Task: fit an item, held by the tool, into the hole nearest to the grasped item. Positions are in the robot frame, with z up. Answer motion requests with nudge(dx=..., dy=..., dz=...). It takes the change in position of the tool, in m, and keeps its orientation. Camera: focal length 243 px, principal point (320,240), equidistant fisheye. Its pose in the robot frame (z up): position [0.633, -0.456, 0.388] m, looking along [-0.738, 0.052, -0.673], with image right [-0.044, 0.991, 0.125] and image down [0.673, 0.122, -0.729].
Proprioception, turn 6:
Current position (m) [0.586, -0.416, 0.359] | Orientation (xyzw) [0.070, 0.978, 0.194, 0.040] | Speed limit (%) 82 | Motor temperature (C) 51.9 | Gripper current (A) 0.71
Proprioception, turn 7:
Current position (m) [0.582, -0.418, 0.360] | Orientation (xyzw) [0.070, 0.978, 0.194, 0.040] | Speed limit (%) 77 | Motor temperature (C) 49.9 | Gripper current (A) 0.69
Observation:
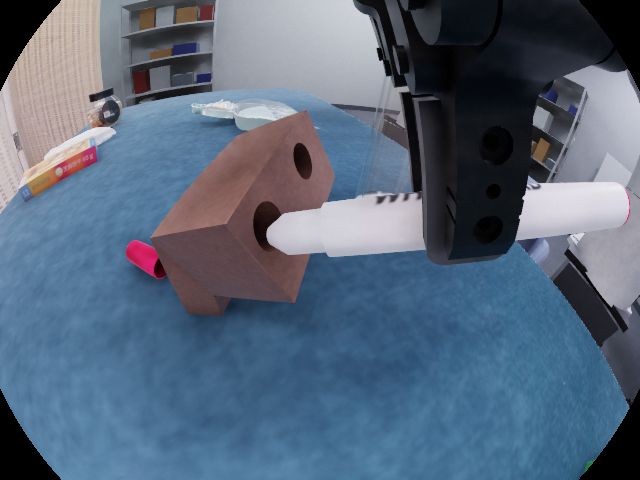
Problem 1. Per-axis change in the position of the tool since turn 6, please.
[-0.004, -0.002, 0.001]
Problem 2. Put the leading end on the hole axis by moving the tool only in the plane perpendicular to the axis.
nudge(dx=-0.004, dy=0.000, dz=0.001)
